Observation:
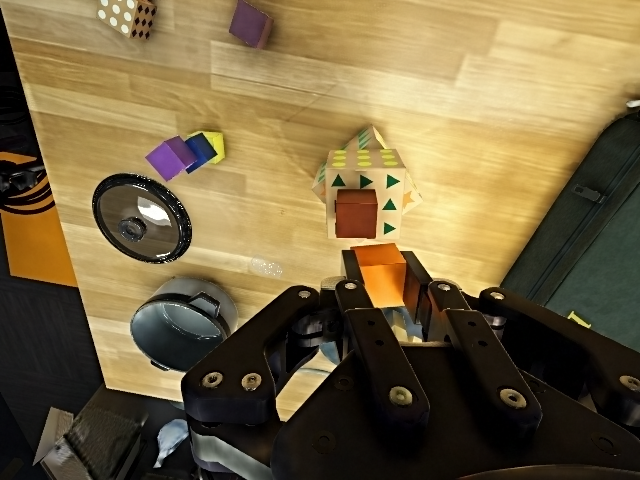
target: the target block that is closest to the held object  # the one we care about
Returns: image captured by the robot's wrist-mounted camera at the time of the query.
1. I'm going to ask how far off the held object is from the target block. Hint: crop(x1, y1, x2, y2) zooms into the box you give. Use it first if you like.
crop(280, 150, 450, 320)
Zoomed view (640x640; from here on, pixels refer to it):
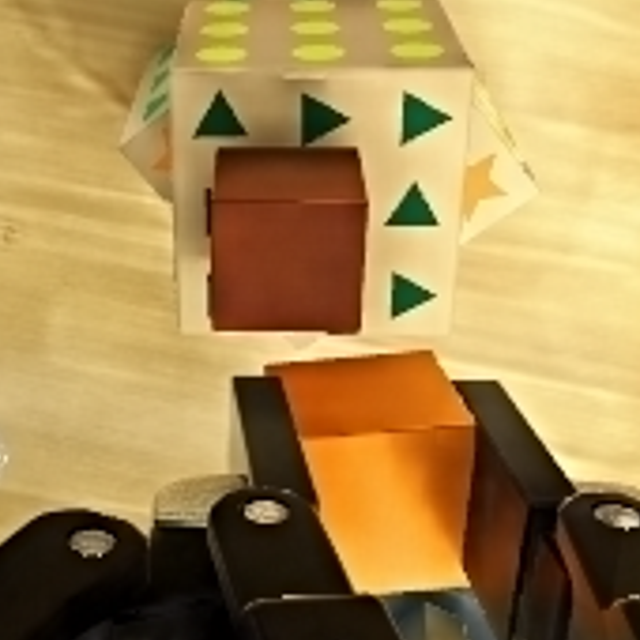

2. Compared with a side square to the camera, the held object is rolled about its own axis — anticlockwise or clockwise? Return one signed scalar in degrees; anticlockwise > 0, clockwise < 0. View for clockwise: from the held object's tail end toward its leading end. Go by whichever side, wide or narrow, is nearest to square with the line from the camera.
-16

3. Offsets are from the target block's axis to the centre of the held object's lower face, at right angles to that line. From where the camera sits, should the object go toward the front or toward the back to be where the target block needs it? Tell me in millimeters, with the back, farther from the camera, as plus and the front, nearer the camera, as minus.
-16 mm

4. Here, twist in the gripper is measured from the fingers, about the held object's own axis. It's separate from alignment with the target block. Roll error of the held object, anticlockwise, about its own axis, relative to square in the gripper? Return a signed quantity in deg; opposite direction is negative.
6

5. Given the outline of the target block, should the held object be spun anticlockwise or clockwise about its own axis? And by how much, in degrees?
clockwise, 4°

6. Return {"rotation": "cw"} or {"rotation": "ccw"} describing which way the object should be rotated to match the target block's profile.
{"rotation": "cw"}

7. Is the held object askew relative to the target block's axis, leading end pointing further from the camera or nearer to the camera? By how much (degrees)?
further, 6°

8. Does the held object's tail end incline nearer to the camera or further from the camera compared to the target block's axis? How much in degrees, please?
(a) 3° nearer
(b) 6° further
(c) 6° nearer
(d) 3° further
c

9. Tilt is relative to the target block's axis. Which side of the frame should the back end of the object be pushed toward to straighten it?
Left
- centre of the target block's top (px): [287, 269]
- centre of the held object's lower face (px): [350, 430]
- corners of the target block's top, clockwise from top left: [209, 199], [370, 200], [361, 335], [210, 333]
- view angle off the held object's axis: 28°
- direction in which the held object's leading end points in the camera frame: [-0.01, -0.38, 0.93]
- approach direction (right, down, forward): [0.09, -0.49, 0.87]
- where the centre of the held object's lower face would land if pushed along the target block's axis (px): [342, 350]
